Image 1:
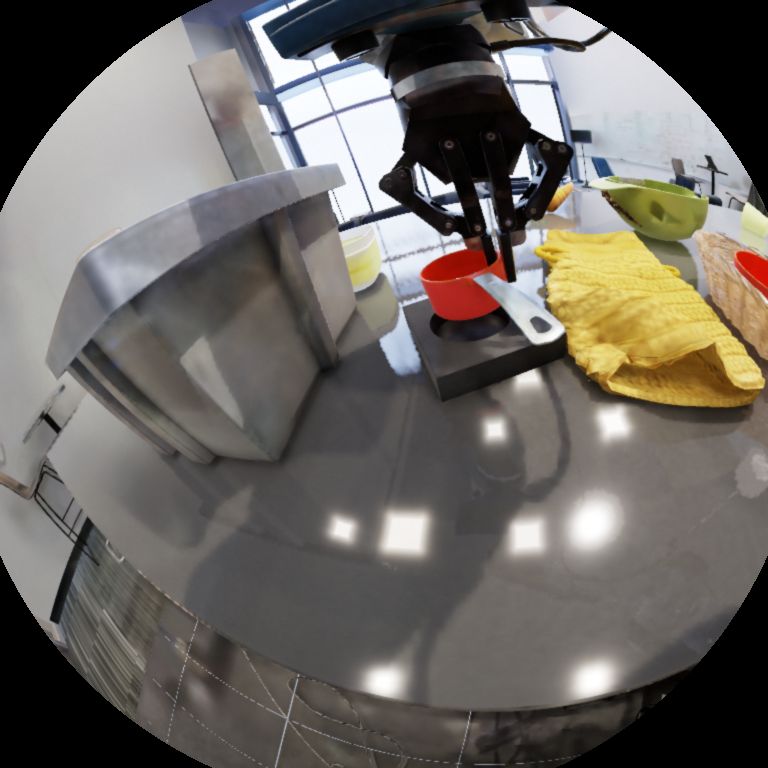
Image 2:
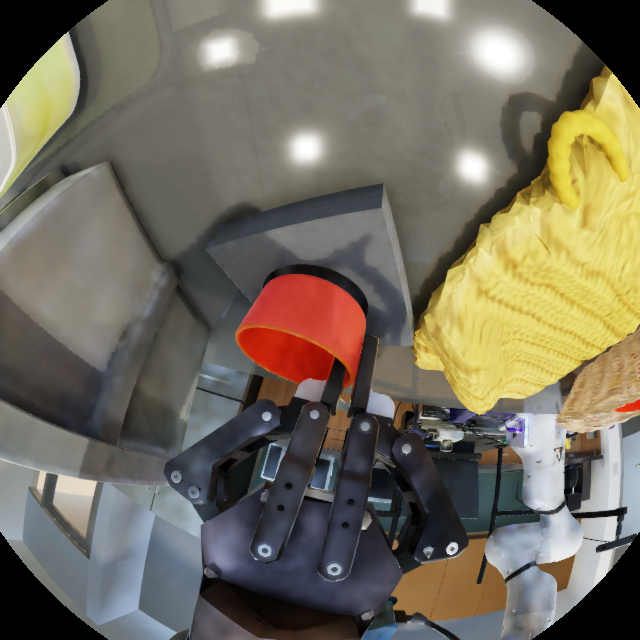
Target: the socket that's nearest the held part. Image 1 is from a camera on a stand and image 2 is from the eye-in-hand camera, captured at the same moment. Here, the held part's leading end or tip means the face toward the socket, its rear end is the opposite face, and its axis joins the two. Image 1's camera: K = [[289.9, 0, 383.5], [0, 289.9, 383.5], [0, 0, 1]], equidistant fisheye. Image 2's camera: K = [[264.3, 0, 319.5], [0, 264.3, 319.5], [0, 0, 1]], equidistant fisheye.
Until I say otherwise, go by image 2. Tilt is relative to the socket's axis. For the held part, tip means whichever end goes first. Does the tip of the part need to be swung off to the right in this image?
No.

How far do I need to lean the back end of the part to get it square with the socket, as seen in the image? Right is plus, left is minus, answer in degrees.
6°

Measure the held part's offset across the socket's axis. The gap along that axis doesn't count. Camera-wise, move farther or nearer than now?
Farther

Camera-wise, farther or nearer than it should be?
Nearer

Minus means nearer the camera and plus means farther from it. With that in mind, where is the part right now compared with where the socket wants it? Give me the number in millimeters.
-7.6 mm

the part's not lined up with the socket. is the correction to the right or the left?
to the left

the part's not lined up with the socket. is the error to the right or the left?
to the right
